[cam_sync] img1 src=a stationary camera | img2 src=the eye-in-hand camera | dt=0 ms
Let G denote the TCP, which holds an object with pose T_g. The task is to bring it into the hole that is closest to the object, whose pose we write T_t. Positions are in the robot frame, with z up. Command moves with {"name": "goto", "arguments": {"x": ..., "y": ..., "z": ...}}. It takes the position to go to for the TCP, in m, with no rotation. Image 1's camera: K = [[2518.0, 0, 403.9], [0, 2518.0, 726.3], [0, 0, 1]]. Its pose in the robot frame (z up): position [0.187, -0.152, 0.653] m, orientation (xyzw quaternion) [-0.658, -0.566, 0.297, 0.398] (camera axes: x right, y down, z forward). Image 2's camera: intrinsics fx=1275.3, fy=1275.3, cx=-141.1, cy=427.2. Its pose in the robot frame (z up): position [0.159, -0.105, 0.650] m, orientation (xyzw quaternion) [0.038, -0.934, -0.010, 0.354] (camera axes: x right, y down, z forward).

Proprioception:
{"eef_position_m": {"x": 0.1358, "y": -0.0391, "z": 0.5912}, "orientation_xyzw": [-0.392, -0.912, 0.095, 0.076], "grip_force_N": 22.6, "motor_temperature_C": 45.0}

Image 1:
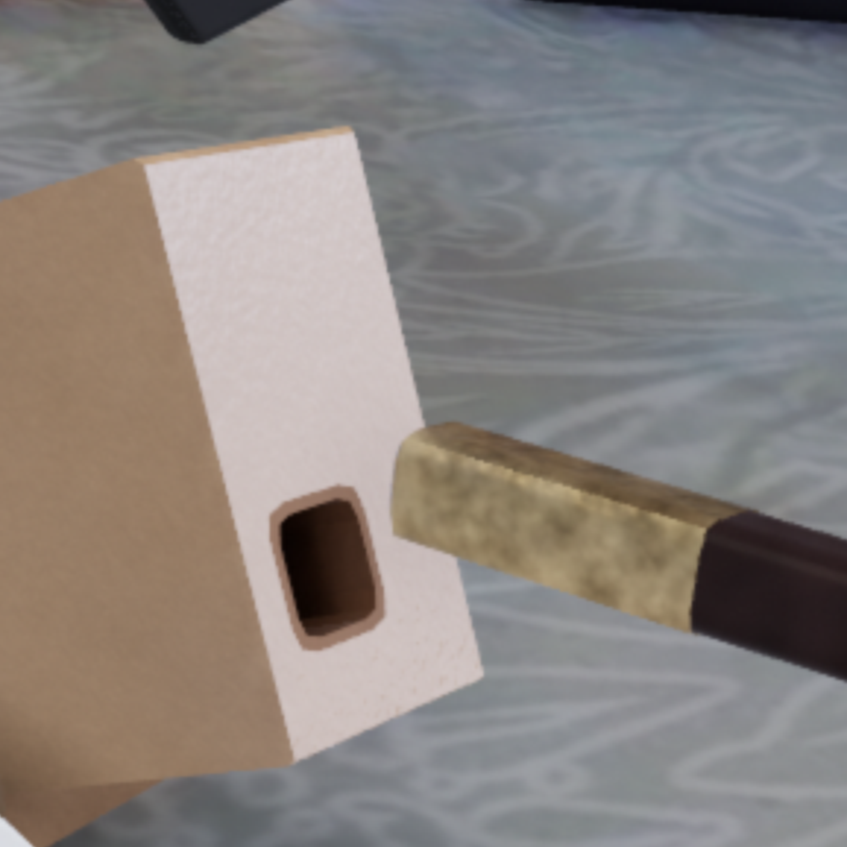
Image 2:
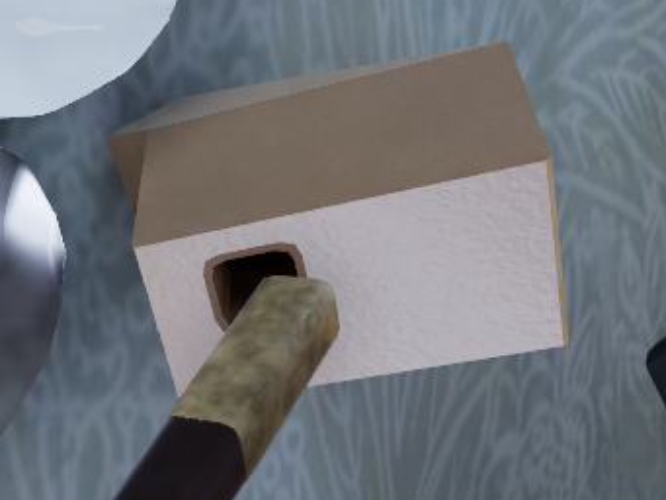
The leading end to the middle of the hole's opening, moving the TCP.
{"name": "goto", "arguments": {"x": 0.1246, "y": -0.0422, "z": 0.5792}}
